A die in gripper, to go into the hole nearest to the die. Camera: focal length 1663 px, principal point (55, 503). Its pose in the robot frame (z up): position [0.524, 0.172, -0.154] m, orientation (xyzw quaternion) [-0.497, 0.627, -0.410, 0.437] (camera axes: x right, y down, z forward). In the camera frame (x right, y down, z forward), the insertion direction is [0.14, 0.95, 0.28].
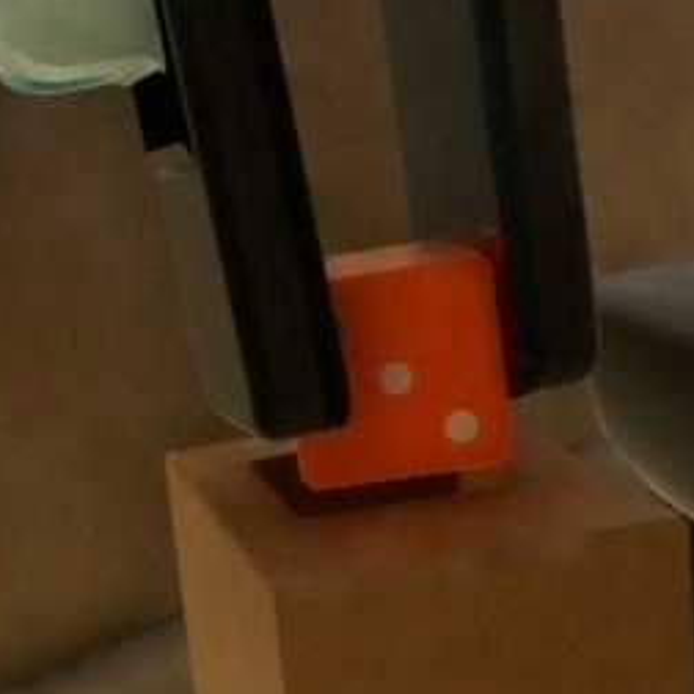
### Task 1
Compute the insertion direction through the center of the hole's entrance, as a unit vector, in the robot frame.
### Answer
[0.00, 0.00, -1.00]
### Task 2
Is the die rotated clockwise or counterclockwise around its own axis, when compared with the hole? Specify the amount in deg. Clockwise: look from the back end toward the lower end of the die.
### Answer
clockwise, 14°
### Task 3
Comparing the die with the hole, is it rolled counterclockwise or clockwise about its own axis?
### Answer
clockwise
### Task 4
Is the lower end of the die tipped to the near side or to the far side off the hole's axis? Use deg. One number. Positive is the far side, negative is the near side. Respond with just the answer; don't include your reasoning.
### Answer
-2
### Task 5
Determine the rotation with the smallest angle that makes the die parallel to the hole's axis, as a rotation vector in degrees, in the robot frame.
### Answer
[2, -3, 0]
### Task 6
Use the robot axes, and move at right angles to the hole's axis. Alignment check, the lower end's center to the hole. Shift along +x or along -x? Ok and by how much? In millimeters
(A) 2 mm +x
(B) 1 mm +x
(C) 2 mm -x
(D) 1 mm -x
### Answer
A
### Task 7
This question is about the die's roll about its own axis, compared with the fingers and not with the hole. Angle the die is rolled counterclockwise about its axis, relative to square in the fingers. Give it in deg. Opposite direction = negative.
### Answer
-13
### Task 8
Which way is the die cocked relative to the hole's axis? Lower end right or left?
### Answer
right
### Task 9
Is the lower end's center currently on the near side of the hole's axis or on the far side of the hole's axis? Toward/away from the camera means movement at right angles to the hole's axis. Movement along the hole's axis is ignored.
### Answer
near side
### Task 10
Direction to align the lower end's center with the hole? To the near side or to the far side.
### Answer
far side
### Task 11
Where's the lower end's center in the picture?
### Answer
(402, 457)
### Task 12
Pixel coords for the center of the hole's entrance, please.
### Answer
(380, 469)
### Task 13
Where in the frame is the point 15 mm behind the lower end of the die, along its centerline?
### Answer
(375, 263)
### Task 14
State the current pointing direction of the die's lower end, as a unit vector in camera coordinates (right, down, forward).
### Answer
[0.18, 0.96, 0.23]
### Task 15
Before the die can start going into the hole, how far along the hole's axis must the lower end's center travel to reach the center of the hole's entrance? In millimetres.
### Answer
1 mm
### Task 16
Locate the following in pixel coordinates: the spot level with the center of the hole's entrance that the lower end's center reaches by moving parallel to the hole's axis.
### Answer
(403, 472)
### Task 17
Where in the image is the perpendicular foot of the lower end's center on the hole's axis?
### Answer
(379, 455)
